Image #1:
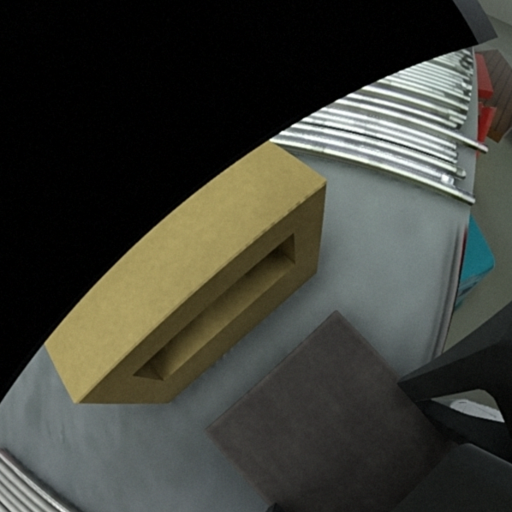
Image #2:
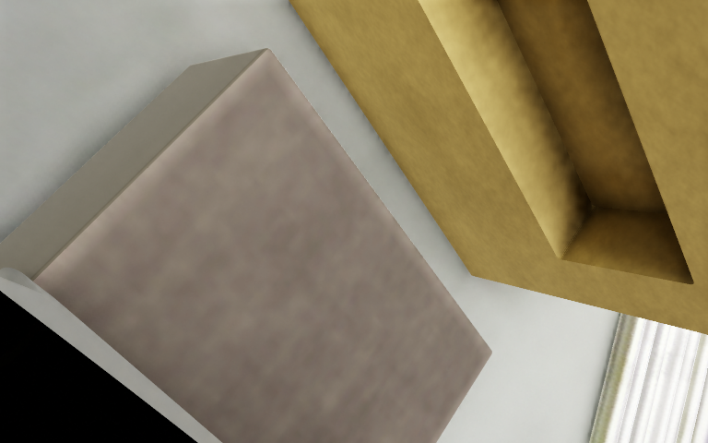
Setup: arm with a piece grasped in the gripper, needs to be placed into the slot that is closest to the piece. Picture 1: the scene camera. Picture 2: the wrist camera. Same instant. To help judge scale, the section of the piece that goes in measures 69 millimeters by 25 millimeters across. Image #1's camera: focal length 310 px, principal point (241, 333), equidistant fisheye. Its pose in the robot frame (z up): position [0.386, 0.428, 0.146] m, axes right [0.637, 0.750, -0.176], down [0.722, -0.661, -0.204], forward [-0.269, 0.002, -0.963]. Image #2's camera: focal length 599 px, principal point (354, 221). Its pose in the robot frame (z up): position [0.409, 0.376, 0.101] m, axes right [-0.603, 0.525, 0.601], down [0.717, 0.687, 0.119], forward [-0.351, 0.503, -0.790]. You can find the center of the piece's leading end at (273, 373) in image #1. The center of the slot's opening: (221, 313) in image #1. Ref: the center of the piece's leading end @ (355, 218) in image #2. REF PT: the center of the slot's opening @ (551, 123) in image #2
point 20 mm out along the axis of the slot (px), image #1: (258, 356)
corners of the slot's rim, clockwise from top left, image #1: (131, 375), (293, 232), (295, 265), (164, 380)
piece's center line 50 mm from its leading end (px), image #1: (354, 462)
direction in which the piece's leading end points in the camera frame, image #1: [-0.65, -0.71, 0.28]
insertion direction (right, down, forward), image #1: [-0.64, -0.72, 0.27]
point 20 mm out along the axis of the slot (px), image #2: (482, 216)
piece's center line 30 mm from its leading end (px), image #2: (240, 360)
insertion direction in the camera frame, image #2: [0.60, -0.72, 0.35]
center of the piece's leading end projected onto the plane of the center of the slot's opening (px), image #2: (435, 123)
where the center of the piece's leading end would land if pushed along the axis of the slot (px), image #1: (234, 329)
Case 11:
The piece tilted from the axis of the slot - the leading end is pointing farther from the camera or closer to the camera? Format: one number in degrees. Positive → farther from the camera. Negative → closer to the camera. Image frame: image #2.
0
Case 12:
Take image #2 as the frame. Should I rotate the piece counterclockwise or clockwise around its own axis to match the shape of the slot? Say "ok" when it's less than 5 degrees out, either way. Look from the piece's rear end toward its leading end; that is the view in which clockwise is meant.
ok
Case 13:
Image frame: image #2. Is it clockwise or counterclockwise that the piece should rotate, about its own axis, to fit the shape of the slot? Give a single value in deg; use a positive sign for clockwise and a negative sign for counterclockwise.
0
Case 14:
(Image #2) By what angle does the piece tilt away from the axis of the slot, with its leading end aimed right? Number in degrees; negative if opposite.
-1
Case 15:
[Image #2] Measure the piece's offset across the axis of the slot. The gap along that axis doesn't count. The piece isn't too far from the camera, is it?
Yes, it is.
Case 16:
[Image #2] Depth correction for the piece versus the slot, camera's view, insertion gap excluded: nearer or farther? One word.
nearer
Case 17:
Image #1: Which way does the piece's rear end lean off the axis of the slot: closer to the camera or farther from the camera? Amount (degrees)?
closer, 1 degree
